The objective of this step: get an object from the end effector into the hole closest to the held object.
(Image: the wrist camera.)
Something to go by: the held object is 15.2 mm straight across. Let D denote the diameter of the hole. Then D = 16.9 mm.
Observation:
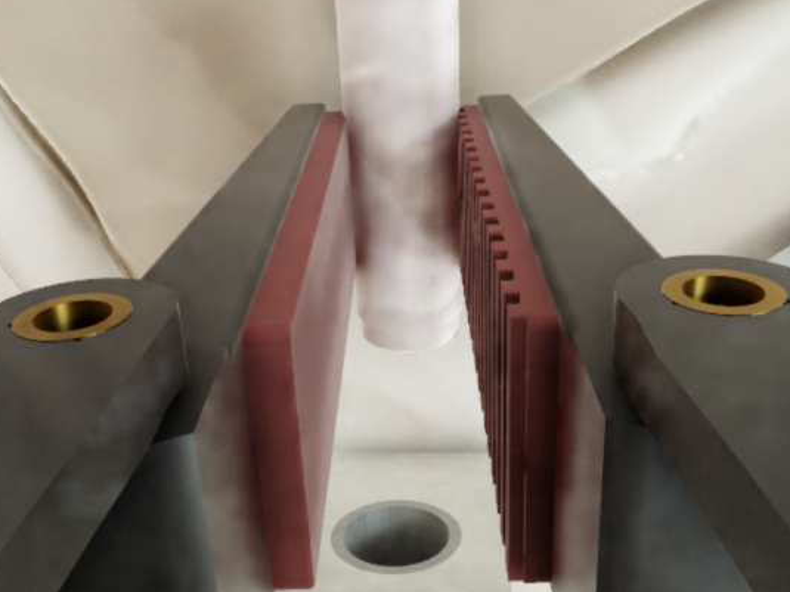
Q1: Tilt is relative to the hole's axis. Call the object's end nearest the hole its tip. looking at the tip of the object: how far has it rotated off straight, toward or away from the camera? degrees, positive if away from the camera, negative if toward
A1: +6°
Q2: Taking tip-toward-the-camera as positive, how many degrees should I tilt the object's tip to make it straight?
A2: 6 degrees
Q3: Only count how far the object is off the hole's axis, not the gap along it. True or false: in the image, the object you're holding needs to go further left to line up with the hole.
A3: True
